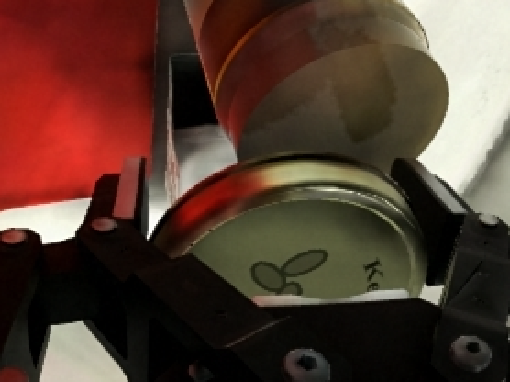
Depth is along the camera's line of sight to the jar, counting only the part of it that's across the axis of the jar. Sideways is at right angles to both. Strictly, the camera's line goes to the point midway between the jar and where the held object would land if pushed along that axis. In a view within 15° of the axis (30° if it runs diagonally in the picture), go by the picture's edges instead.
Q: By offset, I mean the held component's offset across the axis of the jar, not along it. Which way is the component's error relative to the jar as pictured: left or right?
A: Left
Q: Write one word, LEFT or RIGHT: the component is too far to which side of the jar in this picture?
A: LEFT
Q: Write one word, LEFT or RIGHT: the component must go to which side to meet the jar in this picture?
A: RIGHT
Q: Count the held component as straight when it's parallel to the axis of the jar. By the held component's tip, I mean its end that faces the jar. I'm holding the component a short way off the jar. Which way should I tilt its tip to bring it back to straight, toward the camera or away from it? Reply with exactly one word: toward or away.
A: toward
